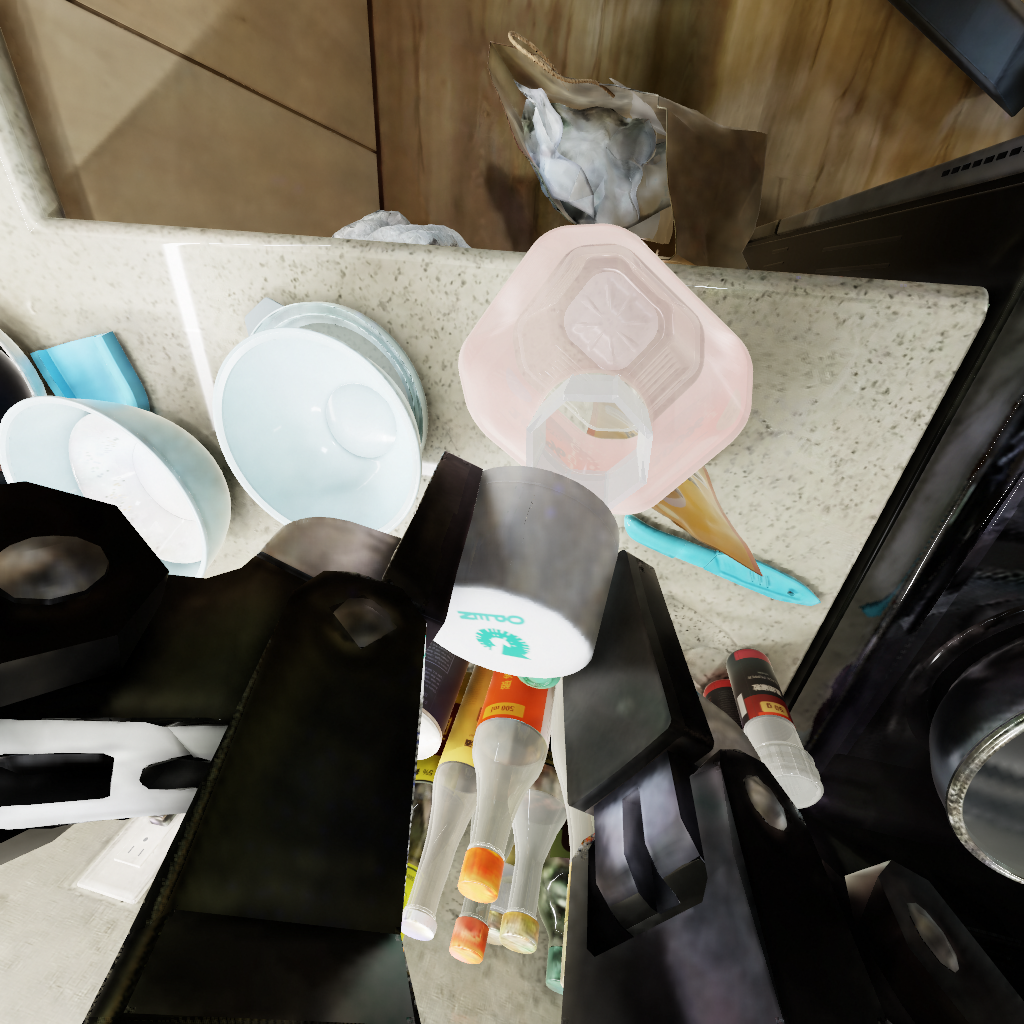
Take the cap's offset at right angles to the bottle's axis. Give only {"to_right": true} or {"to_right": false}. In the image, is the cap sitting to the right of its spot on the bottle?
{"to_right": false}
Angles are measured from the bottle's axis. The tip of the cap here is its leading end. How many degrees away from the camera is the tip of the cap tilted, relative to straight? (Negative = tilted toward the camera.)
-20°
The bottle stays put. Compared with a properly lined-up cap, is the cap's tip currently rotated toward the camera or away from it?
The tip is rotated 20° toward the camera.
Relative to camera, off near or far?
Far
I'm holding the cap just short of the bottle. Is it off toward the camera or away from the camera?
It's off away from the camera.
